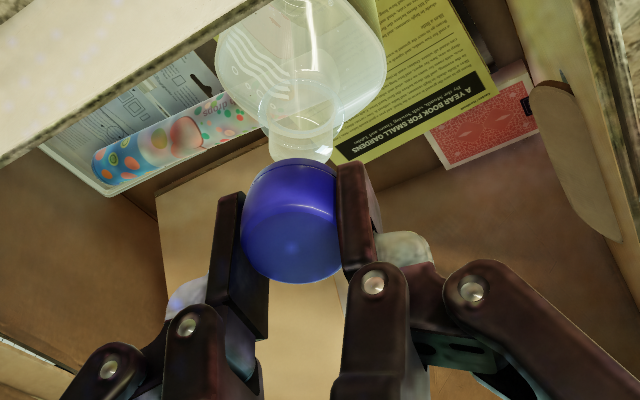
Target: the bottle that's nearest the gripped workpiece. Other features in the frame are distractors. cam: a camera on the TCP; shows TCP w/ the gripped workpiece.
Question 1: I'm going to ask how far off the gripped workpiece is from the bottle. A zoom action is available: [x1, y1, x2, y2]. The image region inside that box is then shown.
[140, 0, 470, 330]
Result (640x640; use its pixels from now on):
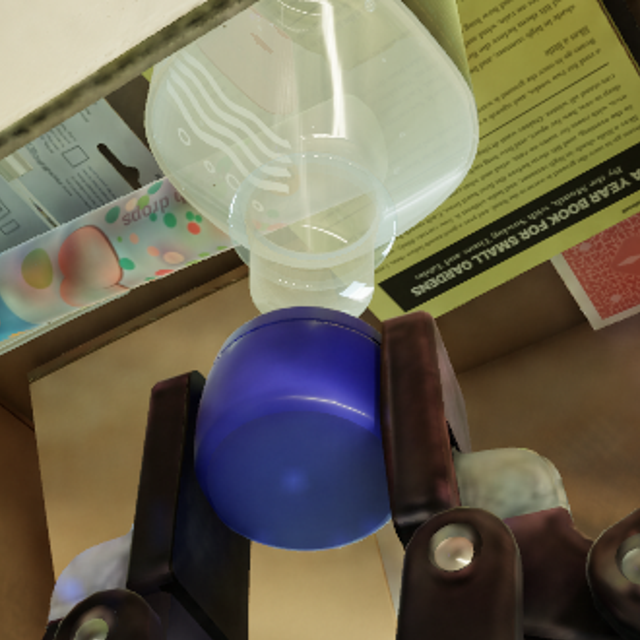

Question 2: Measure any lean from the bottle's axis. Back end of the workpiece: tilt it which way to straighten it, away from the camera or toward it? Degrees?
Away from the camera, 8°

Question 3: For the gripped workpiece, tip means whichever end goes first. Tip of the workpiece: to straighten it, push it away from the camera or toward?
Toward

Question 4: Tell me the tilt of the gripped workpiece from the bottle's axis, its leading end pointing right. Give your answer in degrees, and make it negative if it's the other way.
1

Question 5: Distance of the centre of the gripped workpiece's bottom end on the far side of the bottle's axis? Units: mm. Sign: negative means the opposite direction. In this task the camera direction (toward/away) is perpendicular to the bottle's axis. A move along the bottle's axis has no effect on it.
-13.7

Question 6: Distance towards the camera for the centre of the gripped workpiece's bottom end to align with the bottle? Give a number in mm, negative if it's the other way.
-13.7

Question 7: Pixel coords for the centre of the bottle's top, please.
[311, 288]

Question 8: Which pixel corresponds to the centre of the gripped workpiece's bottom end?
[308, 381]

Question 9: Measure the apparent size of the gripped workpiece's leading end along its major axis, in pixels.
192 px

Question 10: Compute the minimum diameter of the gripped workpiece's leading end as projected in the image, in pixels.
150 px

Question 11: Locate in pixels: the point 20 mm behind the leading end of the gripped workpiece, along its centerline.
[303, 475]

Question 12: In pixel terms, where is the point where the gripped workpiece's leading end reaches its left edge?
[211, 379]

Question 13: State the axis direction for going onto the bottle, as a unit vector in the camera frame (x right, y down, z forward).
[-0.02, -0.74, 0.68]

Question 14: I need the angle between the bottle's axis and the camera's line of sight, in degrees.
42°

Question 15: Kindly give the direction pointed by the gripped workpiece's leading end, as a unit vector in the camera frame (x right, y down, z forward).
[0.00, -0.63, 0.78]

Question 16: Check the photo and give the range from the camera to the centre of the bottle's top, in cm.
18.4 cm

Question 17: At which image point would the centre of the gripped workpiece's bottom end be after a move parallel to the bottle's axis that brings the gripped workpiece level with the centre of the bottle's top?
[310, 229]

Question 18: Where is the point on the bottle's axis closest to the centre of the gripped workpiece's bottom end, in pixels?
[309, 440]

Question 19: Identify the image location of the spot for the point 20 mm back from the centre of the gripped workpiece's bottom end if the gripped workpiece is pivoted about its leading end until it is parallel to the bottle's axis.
[306, 489]
